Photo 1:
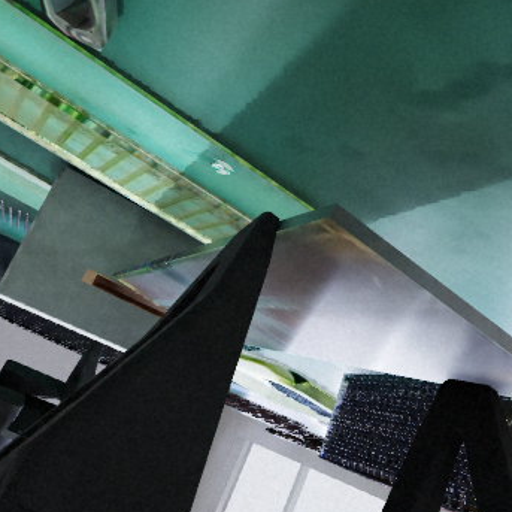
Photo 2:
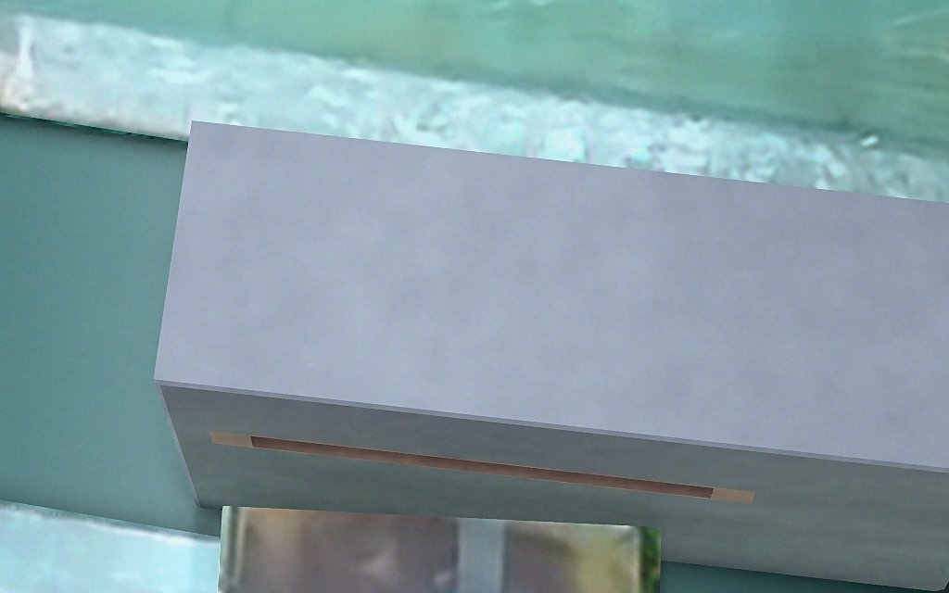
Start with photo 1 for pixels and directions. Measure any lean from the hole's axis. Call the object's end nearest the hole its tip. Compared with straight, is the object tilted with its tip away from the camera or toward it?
It's tilted with its tip away from the camera.

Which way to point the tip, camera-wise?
Toward the camera.

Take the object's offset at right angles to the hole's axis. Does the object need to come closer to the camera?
Yes.

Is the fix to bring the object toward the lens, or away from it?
Toward the lens, 5.8 mm.

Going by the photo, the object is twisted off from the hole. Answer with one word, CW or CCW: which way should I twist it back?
CCW
